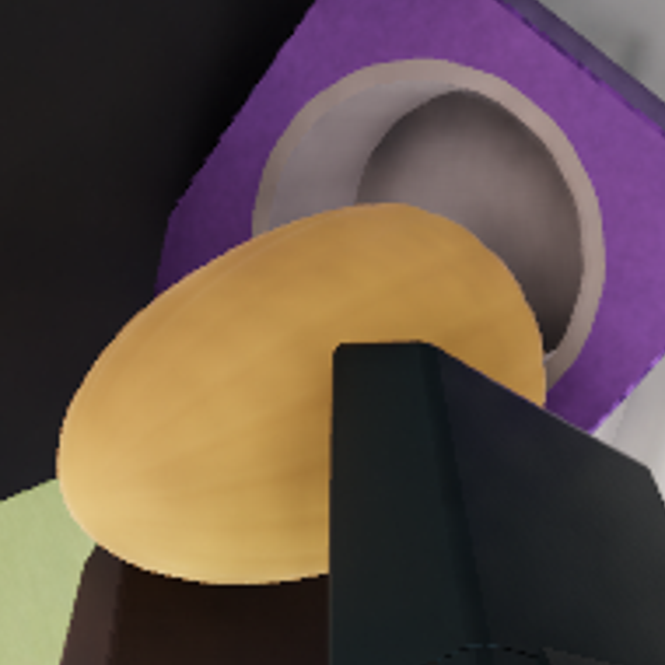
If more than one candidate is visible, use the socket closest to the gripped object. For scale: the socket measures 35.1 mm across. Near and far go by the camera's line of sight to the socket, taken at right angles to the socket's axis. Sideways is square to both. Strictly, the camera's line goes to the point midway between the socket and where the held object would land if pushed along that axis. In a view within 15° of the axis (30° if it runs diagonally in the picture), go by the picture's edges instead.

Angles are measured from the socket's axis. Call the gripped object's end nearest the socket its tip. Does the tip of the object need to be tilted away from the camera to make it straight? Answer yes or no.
yes

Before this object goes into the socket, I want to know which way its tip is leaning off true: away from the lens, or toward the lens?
Toward the lens

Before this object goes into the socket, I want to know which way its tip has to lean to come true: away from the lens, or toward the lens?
Away from the lens

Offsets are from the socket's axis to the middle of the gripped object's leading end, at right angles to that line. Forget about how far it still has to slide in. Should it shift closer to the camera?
Yes

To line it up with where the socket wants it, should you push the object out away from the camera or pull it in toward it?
Pull in

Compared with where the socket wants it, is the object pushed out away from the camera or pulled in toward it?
Pushed out

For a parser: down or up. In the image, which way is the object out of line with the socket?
down

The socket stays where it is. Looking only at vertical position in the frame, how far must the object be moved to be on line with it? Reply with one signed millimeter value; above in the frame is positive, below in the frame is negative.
+9.5 mm

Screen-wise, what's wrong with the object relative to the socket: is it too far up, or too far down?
It's too far down on the screen.

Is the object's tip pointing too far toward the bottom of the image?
Yes
